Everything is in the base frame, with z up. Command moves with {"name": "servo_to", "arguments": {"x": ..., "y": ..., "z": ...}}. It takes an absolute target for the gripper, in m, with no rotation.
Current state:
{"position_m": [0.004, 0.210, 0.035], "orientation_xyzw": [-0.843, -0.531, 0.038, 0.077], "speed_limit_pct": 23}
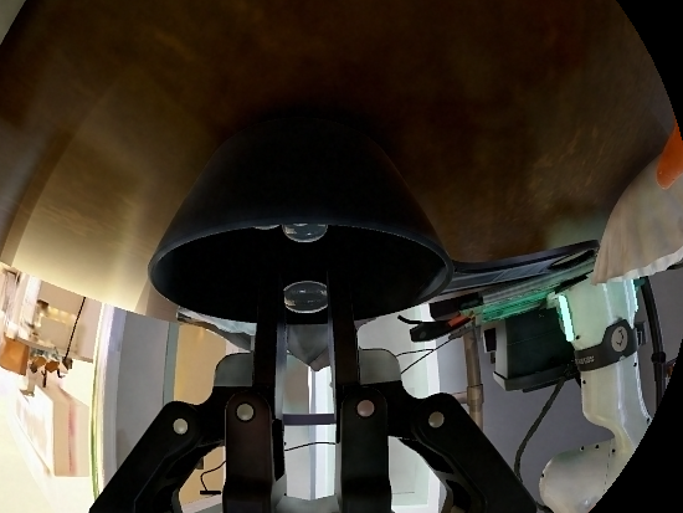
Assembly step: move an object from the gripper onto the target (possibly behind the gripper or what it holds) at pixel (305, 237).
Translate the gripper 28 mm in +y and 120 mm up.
{"name": "servo_to", "arguments": {"x": 0.004, "y": 0.238, "z": 0.155}}

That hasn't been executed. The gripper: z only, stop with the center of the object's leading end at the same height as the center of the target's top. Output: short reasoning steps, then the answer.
Now at [0.004, 0.210, 0.035]
Move by [0.000, 0.000, -0.022]
x: 0.004 + 0.000 = 0.004
y: 0.210 + 0.000 = 0.210
z: 0.035 - 0.022 = 0.013
Answer: {"name": "servo_to", "arguments": {"x": 0.004, "y": 0.210, "z": 0.013}}

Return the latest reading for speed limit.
23%
